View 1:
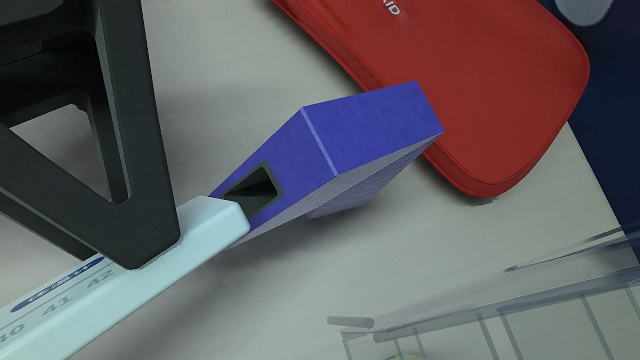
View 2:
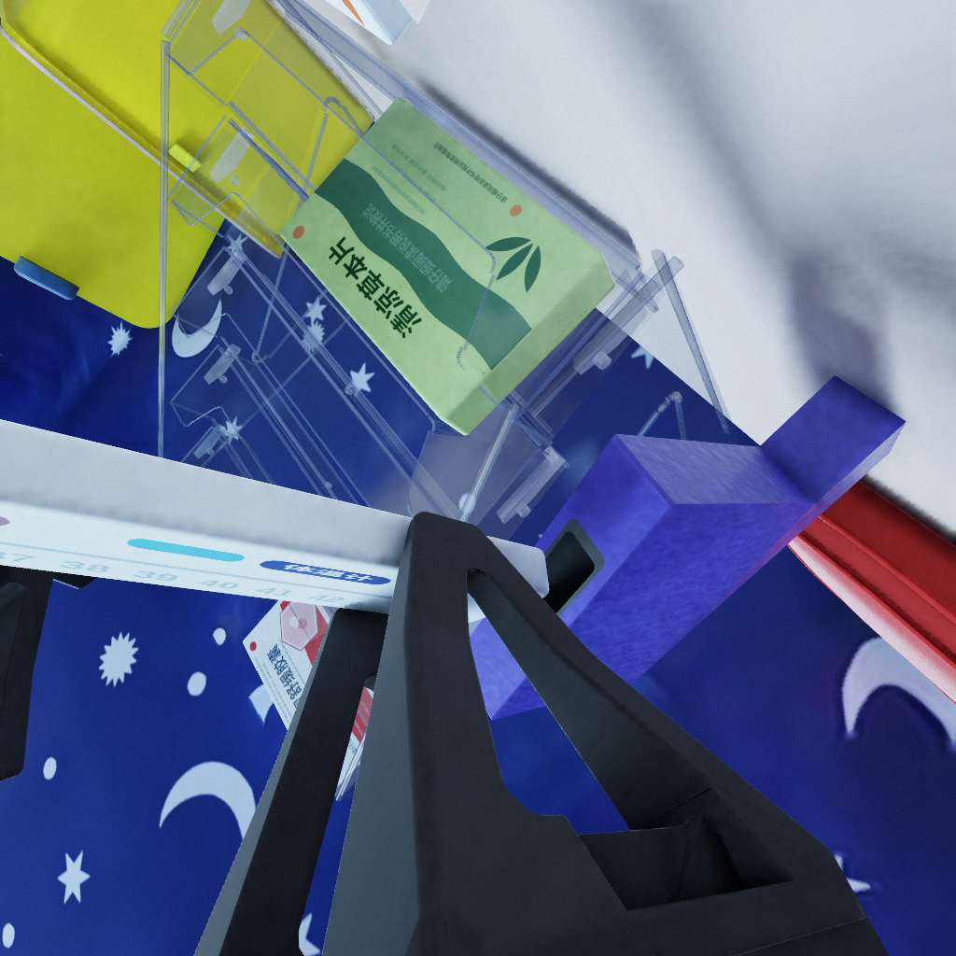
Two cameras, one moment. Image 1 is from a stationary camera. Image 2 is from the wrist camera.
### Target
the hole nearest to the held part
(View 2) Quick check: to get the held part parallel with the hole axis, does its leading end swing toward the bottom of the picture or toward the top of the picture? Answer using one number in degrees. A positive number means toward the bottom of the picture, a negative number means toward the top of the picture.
-12
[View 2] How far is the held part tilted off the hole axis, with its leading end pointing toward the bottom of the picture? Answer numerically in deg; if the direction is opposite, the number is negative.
12
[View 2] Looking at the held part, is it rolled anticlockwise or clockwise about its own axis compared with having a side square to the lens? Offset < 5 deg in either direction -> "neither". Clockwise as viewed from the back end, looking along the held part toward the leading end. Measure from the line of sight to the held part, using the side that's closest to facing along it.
Anticlockwise
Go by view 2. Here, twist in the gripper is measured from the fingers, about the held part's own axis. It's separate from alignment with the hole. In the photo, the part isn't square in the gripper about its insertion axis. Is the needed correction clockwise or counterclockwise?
Counterclockwise
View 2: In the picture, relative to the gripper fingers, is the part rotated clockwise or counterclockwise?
It's rotated clockwise.
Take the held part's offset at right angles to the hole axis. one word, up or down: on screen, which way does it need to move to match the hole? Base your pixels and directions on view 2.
down
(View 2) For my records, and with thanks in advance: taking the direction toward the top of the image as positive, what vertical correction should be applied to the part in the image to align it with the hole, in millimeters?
-0.8 mm
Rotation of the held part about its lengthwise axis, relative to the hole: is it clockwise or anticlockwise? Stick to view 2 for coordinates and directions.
Clockwise
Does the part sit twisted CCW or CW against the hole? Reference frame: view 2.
It sits twisted 22° CW.
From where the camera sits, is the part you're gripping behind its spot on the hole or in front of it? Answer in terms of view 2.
Behind
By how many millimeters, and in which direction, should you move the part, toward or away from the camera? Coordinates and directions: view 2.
1.9 mm toward the camera
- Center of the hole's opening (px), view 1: (248, 195)
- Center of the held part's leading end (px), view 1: (226, 209)
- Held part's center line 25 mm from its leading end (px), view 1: (155, 253)
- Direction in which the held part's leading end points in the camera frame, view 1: [0.68, -0.47, 0.57]
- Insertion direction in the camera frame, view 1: [0.69, -0.28, 0.67]
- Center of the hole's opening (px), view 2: (549, 589)
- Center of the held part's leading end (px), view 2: (509, 590)
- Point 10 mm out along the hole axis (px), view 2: (516, 593)
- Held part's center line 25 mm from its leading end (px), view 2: (416, 574)
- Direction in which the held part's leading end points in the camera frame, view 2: [0.78, 0.23, 0.58]
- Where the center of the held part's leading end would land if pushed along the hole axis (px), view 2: (543, 587)
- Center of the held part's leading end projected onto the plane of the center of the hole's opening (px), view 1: (252, 199)
